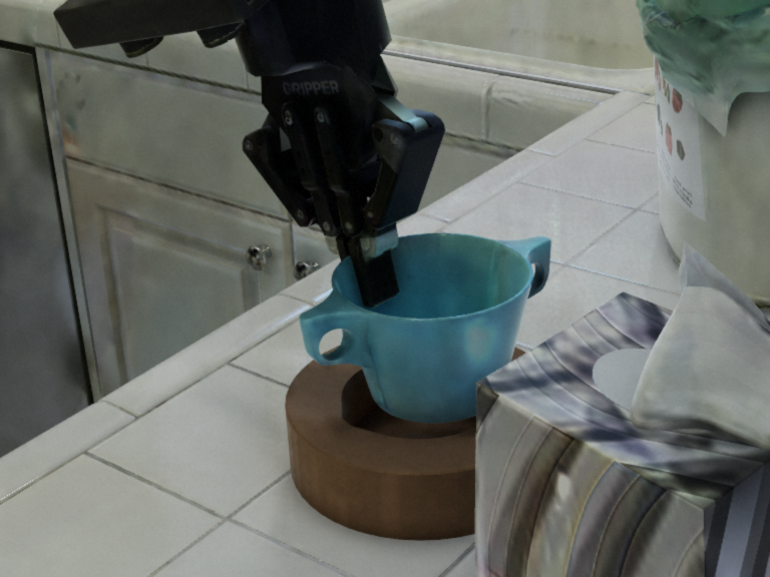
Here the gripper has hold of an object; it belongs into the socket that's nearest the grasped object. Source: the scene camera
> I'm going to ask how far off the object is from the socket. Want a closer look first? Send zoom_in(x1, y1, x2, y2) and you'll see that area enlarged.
zoom_in(280, 200, 590, 510)
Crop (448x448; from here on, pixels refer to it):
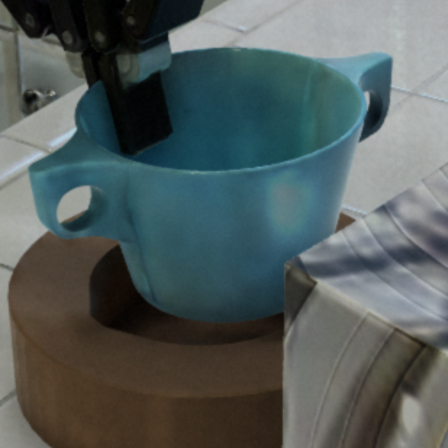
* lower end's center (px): (227, 274)
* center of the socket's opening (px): (205, 280)
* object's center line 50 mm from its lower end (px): (222, 147)
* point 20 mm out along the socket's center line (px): (204, 231)
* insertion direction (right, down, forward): [0.04, 0.89, 0.45]
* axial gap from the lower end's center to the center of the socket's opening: 3.0 mm
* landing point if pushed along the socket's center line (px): (228, 281)
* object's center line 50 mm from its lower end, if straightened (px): (225, 148)
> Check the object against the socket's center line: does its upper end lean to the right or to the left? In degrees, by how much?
left, 1 deg
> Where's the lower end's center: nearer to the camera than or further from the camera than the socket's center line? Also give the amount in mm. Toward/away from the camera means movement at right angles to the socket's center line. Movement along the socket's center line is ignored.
nearer, 1.2 mm
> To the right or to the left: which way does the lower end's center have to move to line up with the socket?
left
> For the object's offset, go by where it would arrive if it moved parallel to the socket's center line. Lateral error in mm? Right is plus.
7.9 mm
